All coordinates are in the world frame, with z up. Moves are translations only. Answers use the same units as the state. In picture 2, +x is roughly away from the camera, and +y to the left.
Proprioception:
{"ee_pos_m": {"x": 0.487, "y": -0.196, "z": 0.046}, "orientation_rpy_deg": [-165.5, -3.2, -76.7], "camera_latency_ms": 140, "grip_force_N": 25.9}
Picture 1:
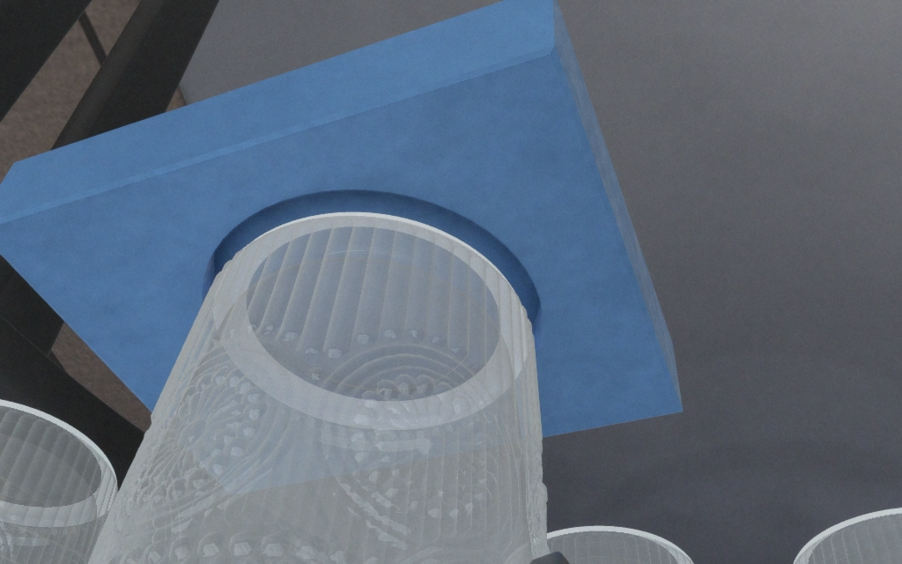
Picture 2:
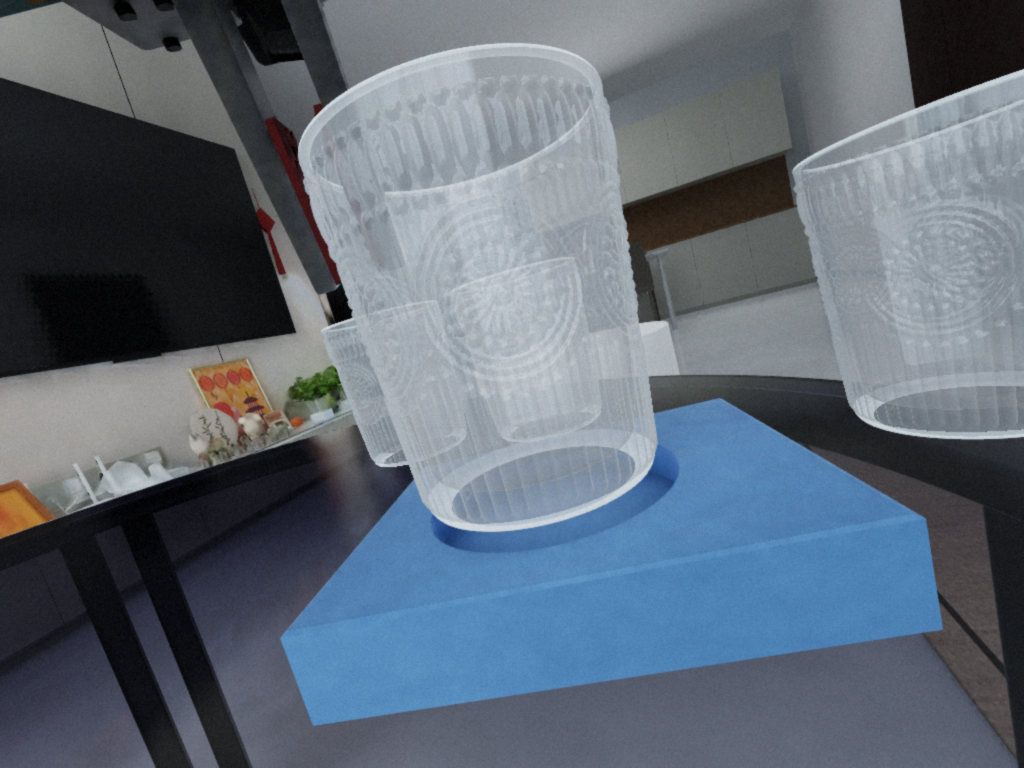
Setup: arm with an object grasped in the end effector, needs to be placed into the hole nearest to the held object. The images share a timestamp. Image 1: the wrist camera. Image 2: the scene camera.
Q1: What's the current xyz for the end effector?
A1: {"x": 0.487, "y": -0.196, "z": 0.046}

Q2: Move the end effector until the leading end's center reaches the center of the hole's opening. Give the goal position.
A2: {"x": 0.490, "y": -0.198, "z": 0.043}

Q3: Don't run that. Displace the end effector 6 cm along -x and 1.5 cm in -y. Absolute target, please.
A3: {"x": 0.427, "y": -0.211, "z": 0.046}
